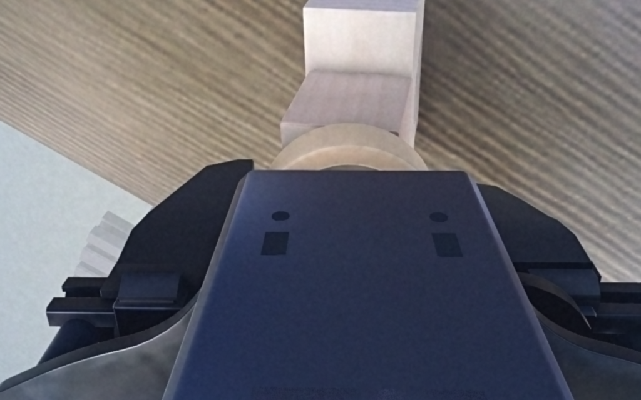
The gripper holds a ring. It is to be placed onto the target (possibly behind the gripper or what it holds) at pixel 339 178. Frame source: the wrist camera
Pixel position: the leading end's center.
[347, 205]
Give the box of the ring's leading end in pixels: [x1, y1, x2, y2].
[260, 123, 435, 278]
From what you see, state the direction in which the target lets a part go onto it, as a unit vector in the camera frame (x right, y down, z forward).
[0.22, -0.58, 0.79]
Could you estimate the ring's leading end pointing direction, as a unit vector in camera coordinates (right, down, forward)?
[0.03, -0.42, 0.91]
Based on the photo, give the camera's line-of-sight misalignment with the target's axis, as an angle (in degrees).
36
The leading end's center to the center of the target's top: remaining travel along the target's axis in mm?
7.1 mm
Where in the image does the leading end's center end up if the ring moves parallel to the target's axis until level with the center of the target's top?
[352, 188]
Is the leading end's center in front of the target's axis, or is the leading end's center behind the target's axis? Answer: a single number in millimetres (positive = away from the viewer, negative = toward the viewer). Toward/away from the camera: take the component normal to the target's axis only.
1.8
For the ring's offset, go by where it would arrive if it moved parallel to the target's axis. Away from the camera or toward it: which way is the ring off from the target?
away
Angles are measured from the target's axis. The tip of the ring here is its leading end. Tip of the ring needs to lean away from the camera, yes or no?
No
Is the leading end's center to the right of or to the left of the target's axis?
Right
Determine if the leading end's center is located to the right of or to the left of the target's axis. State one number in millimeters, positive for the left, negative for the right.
-4.0
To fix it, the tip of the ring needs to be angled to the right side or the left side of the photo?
It needs to be angled to the right side.
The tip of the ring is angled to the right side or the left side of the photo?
It is angled to the left side.
